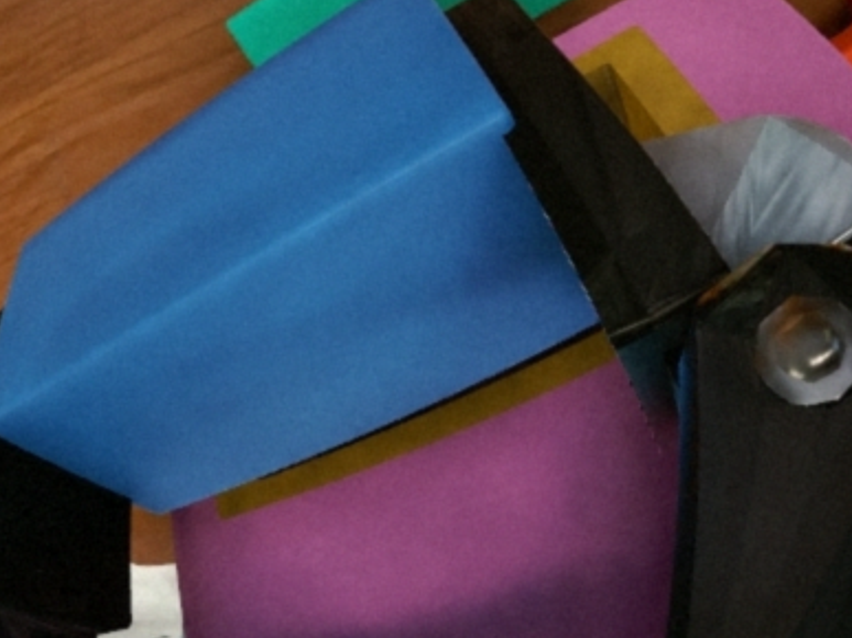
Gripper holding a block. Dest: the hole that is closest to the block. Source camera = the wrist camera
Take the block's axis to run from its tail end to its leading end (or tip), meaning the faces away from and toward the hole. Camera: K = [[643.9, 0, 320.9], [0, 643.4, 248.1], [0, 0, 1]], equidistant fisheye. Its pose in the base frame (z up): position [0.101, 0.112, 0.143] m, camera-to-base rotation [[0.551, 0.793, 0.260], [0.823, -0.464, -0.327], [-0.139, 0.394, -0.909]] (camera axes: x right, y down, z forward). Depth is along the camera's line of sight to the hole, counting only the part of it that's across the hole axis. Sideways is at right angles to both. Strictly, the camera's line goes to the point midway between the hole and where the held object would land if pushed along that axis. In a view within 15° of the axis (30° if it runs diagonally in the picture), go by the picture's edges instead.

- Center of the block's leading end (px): (336, 338)
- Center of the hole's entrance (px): (443, 268)
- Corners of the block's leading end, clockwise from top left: (164, 345), (517, 145), (612, 318), (158, 517)
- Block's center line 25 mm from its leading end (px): (198, 218)
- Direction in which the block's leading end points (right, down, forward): [0.56, 0.55, 0.62]
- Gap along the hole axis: 4 mm
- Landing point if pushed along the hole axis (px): (352, 348)
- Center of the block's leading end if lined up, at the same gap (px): (430, 255)

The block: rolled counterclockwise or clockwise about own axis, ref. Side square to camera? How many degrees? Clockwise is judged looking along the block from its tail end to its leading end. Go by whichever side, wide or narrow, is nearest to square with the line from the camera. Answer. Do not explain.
Clockwise, 30 deg

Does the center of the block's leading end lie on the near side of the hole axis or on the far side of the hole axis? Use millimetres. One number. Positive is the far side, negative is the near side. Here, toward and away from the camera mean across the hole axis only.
3

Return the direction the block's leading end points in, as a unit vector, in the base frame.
[0.91, 0.00, -0.42]

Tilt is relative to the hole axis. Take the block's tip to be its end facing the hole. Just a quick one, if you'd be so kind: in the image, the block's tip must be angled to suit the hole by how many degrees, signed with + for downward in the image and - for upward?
-4°

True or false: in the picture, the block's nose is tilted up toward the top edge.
False

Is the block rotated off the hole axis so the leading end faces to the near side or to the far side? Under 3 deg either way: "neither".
Near side

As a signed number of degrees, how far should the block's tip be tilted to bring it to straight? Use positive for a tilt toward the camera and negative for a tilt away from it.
-7°

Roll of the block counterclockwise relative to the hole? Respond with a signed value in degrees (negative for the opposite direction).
1

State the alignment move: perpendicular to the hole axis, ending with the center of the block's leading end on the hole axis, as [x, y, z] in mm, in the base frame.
[-2.4, 14.5, -3.7]

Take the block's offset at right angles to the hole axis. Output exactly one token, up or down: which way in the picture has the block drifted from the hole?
down

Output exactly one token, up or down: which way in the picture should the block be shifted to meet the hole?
up
